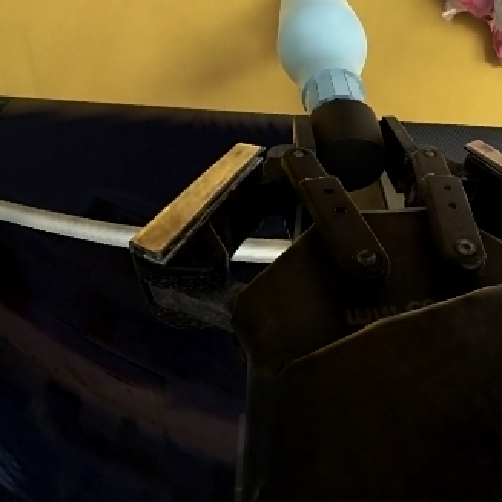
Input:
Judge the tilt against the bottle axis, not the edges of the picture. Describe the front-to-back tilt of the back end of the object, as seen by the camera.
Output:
Leaning away from the camera
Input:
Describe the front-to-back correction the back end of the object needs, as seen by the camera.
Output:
Leaning toward the camera
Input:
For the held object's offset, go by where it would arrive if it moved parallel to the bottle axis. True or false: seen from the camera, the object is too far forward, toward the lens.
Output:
False
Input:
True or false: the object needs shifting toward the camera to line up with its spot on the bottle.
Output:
True
